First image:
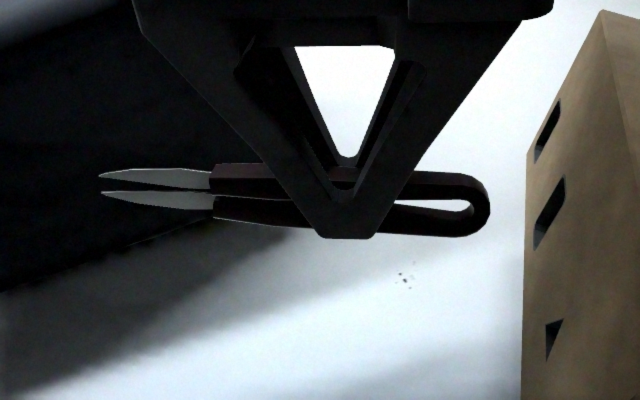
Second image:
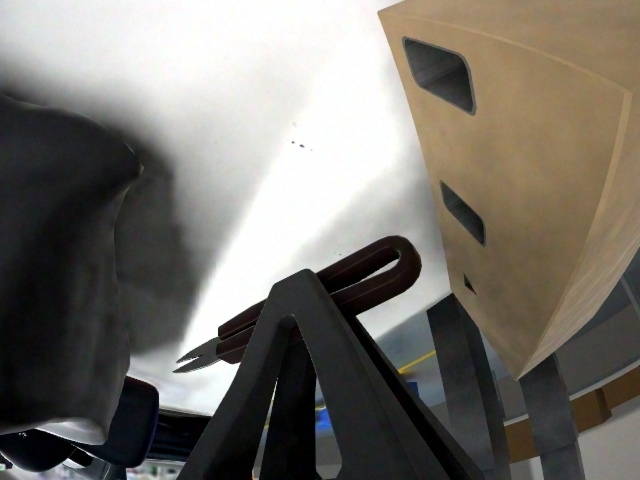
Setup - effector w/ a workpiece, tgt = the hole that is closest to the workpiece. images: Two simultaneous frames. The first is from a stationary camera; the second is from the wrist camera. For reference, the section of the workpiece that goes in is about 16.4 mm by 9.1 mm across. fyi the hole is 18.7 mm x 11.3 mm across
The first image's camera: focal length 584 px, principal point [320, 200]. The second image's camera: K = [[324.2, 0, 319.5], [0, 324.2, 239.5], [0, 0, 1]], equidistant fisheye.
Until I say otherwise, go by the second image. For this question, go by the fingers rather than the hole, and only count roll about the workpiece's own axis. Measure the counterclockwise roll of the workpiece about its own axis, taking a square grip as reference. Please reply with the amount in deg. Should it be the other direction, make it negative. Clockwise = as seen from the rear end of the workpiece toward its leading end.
+6
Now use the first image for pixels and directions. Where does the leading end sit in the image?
[489, 207]
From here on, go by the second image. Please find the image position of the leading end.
[417, 251]
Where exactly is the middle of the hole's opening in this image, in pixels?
[462, 213]
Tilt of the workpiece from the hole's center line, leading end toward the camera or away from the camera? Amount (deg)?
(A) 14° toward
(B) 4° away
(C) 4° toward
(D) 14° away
A
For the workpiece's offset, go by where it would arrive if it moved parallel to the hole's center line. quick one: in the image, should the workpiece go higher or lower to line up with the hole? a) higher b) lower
a
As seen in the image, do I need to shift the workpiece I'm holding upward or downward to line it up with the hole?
upward
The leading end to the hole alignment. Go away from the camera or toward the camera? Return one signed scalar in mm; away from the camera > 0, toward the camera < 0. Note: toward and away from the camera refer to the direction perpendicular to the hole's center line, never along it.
-4.2
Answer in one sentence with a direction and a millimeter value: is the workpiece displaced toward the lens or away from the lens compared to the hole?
It is displaced 4.2 mm away from the lens.
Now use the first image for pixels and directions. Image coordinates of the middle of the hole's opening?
[548, 213]
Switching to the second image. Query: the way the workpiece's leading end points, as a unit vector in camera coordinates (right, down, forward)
[0.82, -0.47, -0.32]
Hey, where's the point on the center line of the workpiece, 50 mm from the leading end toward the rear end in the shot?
[274, 322]
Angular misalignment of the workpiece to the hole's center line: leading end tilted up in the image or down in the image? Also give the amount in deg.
Down, 3°
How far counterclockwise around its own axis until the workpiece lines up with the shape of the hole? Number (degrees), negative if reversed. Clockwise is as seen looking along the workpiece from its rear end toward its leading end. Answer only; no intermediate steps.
-7
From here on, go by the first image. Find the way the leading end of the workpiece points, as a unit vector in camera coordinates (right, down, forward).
[0.99, 0.06, -0.10]
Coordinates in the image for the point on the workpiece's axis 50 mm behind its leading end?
[299, 196]
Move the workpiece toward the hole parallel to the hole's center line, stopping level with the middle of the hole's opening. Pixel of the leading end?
[547, 226]
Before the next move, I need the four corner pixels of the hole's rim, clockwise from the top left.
[563, 173], [565, 200], [534, 251], [534, 224]
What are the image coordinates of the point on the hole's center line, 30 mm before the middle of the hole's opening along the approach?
[438, 178]
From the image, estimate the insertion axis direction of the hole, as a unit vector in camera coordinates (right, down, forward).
[0.95, 0.31, -0.10]
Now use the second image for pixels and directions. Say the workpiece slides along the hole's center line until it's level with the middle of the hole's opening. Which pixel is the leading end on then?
[462, 222]
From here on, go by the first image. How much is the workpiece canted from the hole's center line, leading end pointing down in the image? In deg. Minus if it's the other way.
-14
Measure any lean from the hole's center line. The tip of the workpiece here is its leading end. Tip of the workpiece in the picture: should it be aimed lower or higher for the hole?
lower
